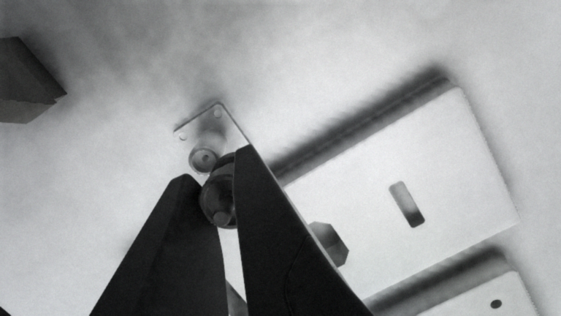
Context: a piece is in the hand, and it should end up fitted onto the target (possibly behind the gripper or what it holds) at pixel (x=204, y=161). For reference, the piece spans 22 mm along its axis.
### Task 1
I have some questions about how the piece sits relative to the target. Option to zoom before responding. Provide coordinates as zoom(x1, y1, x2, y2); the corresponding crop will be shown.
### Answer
zoom(170, 90, 350, 270)
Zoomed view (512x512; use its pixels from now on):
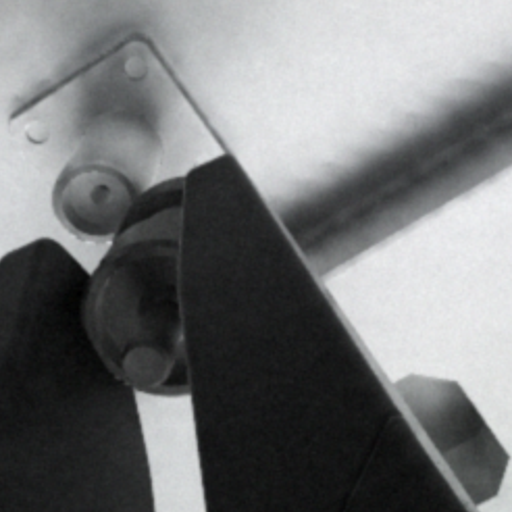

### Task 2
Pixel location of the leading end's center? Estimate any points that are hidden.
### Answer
(198,250)

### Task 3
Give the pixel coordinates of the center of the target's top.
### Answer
(96,204)

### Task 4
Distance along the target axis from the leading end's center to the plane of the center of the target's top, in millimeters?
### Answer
1.5 mm

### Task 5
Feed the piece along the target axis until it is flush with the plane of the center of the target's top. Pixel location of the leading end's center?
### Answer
(199,243)

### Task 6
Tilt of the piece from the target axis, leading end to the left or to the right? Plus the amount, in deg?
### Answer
Right, 6°

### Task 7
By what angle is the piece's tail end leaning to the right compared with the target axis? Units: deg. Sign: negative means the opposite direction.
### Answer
-6

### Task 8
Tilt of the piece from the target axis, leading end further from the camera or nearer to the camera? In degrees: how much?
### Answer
Further, 1°

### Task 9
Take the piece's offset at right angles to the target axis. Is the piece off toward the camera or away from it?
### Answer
away
